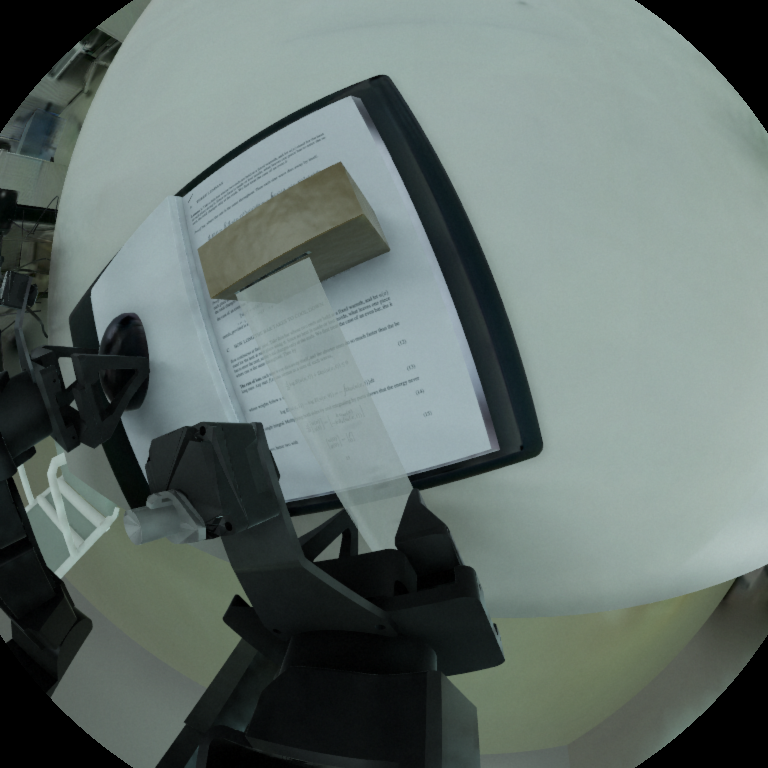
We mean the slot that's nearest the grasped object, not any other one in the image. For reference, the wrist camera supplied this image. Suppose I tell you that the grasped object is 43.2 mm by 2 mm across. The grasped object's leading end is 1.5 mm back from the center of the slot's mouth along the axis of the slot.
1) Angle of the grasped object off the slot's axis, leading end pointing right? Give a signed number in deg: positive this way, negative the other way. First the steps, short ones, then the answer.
Leading end at (271, 275)
50 mm back along its center line: (310, 363)
If it were straight, that would be at (304, 366)
The difference has a component of 6.7 px right
At about 1.96 px/mm, that's 6.7 / 1.96 = 3.4 mm
Its rear end leans asin(3.4 / 50) = 4° that way, so its leading end points left
So: -4
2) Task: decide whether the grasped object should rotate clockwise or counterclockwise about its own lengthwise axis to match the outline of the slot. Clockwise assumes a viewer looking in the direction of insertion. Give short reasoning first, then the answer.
Across its leading end, its midline runs from (236, 294) to (309, 257)
Matched to the slot, that would run from (240, 294) to (306, 256)
So it's rolled about 12° clockwise
So: Counterclockwise
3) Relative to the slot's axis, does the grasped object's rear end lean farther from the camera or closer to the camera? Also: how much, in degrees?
Farther, 7°
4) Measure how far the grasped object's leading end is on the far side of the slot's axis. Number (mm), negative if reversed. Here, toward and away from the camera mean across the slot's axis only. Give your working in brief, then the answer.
Leading end at (271, 275), slot at (270, 273)
Gap along the axis ≈ 1.5 mm
Pushed straight in, it lands at (270, 273)
Its miss has a component of 0.1 px farther from the camera
Scale that way ≈ 0.64 px/mm
Offset = 0.1 / 0.64 = 0.2 mm
So: 0.2
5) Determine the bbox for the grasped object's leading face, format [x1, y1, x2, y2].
[235, 257, 309, 294]
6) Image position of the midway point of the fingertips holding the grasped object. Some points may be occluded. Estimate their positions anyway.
(384, 506)
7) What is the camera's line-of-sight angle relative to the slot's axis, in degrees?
70°
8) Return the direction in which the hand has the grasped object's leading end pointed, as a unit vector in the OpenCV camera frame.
[-0.39, -0.89, -0.25]
